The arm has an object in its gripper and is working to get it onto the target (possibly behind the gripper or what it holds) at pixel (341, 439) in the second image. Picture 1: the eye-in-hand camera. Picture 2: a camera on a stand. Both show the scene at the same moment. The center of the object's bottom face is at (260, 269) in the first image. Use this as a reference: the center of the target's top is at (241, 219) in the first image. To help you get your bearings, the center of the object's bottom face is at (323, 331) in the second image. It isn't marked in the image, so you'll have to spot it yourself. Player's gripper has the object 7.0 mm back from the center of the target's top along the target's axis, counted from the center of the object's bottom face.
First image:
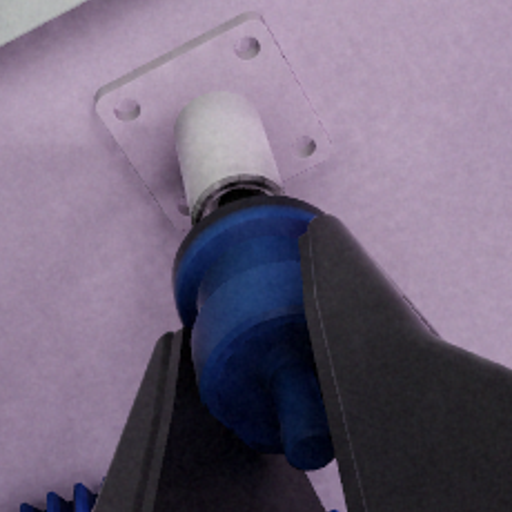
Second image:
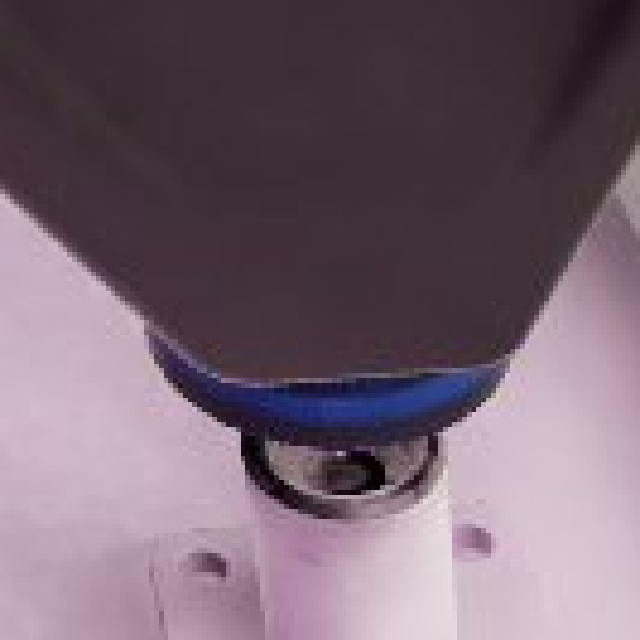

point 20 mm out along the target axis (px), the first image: (284, 375)
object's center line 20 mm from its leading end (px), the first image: (307, 433)
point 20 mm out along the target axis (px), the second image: (306, 91)
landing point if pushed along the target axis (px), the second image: (335, 445)
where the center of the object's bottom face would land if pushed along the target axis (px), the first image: (246, 220)

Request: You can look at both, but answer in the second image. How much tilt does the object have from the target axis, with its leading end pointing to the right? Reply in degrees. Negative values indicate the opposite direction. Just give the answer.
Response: -3.0

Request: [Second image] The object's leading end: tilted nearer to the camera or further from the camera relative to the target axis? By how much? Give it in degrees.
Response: further, 0.5°
